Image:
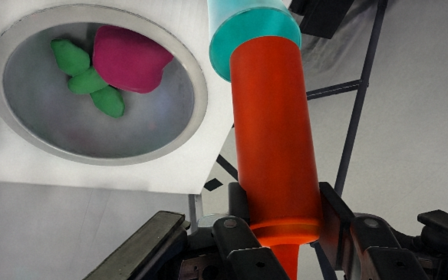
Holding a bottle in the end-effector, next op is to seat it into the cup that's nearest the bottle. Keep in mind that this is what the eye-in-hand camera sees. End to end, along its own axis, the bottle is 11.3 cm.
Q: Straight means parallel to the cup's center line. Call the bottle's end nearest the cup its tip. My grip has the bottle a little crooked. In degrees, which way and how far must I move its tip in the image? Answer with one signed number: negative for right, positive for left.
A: 9°
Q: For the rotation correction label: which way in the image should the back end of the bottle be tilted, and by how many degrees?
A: Right, 9°
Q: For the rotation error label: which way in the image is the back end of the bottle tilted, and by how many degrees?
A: Left, 9°
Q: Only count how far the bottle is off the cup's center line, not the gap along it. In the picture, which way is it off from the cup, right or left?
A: right
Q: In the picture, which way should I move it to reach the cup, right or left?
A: left
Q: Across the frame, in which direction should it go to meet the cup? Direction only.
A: left
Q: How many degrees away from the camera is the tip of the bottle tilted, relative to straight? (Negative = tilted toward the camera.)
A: -15°
